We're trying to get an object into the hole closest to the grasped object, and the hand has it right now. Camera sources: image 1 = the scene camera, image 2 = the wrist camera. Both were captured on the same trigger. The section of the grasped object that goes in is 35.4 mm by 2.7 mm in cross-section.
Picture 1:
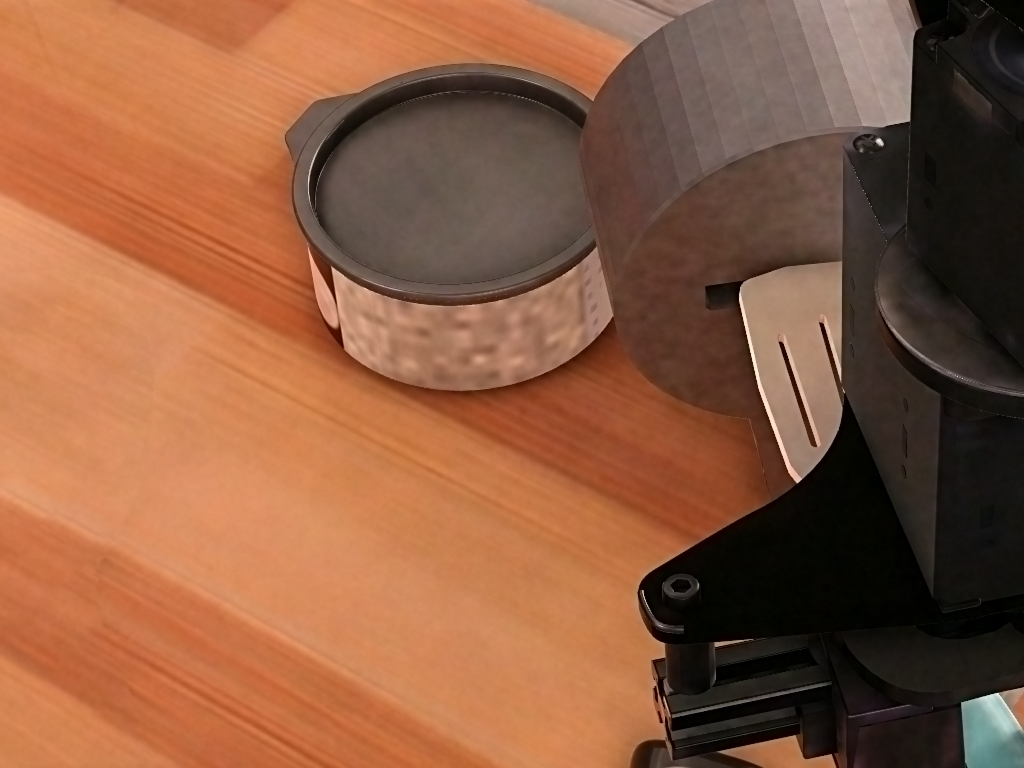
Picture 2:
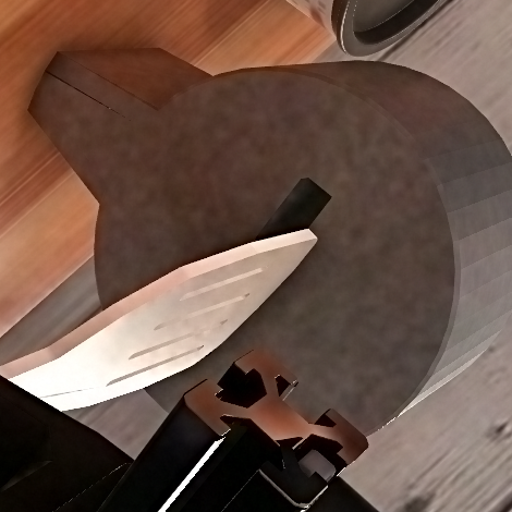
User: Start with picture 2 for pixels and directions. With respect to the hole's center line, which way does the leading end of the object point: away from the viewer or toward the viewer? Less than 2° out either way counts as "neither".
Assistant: neither
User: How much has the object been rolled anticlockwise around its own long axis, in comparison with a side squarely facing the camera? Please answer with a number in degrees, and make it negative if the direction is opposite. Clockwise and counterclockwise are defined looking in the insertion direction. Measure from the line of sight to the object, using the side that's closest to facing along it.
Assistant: +26
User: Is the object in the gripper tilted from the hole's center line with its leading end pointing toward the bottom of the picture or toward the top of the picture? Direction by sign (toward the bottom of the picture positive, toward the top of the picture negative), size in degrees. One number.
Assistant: +2
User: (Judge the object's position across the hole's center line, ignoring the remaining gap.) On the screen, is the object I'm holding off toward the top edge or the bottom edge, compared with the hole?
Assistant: bottom
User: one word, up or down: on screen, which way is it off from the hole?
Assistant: down
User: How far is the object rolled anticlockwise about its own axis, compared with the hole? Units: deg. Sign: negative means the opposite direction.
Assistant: -5
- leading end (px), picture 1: (830, 265)
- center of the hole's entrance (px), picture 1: (816, 283)
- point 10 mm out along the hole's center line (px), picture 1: (829, 324)
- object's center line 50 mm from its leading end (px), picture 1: (899, 490)
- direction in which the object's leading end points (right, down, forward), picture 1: [-0.15, -0.75, 0.65]
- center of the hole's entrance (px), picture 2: (252, 271)
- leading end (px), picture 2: (261, 295)
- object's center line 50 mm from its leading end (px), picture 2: (94, 351)
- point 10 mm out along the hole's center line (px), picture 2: (225, 280)
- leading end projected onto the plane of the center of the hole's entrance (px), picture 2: (263, 295)
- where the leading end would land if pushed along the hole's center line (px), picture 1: (829, 263)
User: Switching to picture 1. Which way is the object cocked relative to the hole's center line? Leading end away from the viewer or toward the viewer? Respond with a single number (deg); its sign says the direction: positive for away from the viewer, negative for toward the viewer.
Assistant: -2
